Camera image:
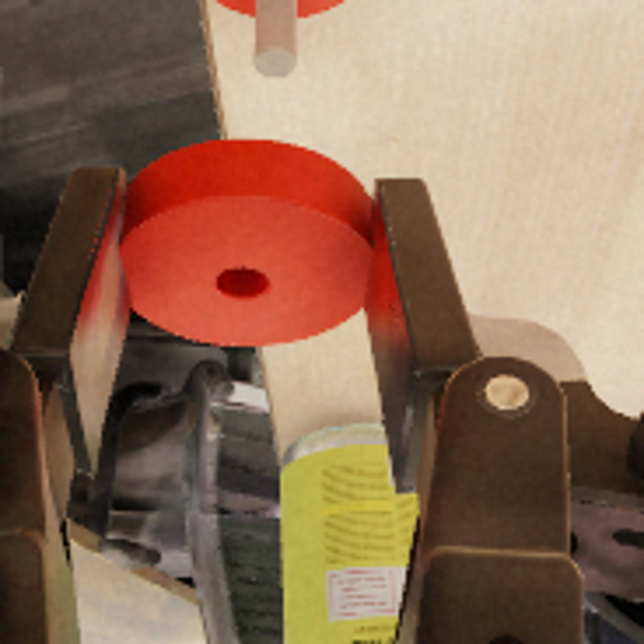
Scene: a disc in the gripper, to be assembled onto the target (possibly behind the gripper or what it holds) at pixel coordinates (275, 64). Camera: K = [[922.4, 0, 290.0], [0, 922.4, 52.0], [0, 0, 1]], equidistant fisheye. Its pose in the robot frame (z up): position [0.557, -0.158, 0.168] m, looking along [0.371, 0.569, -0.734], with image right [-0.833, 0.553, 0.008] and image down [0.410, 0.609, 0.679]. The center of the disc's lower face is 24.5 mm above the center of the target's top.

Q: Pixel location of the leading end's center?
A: (246, 223)

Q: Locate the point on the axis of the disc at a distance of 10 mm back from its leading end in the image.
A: (246, 280)

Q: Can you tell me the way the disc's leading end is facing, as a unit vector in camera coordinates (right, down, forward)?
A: [-0.02, -0.67, 0.75]

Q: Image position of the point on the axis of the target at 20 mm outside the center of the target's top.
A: (274, 162)

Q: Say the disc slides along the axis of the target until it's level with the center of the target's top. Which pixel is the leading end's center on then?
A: (250, 101)

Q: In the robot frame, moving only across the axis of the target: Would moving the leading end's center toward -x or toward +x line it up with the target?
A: -x

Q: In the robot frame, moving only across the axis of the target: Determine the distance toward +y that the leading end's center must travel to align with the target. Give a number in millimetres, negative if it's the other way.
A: -5

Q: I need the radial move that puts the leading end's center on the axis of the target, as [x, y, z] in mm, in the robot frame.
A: [-7.9, -4.5, 0.0]

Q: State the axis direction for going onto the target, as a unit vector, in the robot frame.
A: [0.00, 0.00, -1.00]

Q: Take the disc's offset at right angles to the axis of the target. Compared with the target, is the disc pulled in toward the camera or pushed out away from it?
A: Pushed out

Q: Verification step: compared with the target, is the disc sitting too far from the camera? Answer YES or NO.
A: YES

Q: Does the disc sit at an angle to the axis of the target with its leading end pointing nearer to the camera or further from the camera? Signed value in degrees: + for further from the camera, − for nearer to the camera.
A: 1
